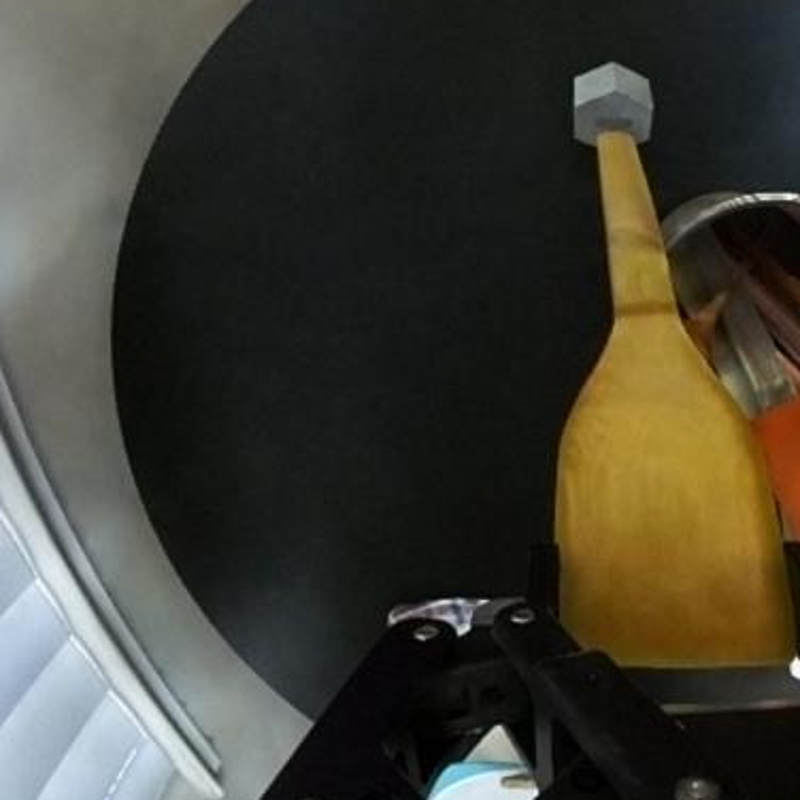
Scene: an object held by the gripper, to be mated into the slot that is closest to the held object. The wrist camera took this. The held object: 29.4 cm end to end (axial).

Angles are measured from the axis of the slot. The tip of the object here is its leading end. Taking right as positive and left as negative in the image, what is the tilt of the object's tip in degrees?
-2°
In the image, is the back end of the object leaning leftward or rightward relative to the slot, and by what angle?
Rightward, 2°
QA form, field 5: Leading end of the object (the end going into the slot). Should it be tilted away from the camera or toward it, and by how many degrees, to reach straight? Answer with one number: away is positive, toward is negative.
-16°
